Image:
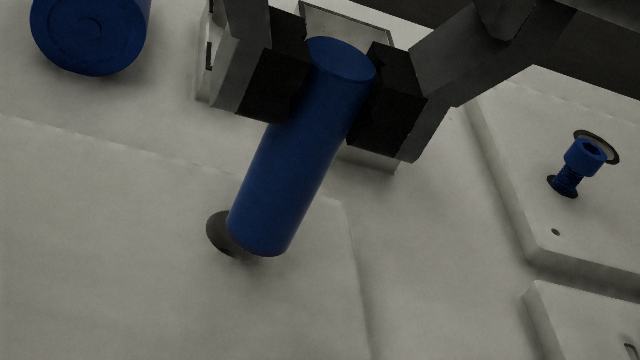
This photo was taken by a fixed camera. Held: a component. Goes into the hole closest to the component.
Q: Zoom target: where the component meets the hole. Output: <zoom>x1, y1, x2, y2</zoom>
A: <zoom>80, 0, 410, 330</zoom>
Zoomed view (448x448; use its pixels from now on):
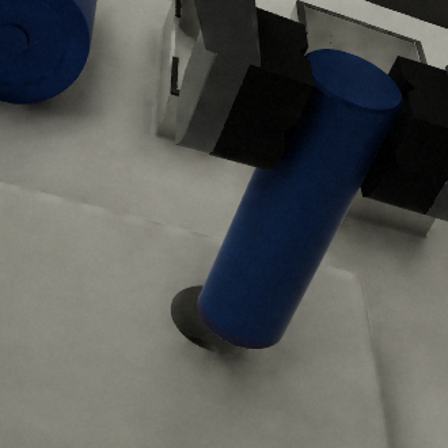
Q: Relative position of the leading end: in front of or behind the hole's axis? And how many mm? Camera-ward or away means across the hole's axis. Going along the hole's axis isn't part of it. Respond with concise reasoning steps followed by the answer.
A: Leading end at [240, 316], hole at [215, 318]
Gap along the axis ≈ 8.2 mm
Pushed straight in, it lands at [225, 348]
Its miss has a component of 23.2 px toward the viewer
Scale that way ≈ 3.72 px/mm
Offset = 23.2 / 3.72 = 6.2 mm
Answer: in front, 6.2 mm
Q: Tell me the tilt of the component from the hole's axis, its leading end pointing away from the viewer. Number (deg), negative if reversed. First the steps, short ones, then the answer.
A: Leading end at [240, 316]
30 mm back along its center line: [305, 184]
If it were straight, that would be at [305, 184]
The difference has a component of 0.4 px away from the viewer
At about 3.42 px/mm, that's 0.4 / 3.42 = 0.1 mm
Its tail end leans asin(0.1 / 30) = 0° that way
Answer: 0
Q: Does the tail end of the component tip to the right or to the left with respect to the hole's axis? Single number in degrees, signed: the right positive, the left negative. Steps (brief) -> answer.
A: Leading end at [240, 316]
30 mm back along its center line: [305, 184]
If it were straight, that would be at [305, 184]
The difference has a component of 0.1 px to the right
At about 6.38 px/mm, that's 0.1 / 6.38 = 0.0 mm
Its tail end leans asin(0.0 / 30) = 0° that way
Answer: 0
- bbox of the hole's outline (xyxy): [171, 285, 259, 352]
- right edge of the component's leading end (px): [282, 336]
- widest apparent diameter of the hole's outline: 92 px
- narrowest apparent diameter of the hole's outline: 61 px
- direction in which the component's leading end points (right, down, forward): [-0.38, 0.73, 0.57]
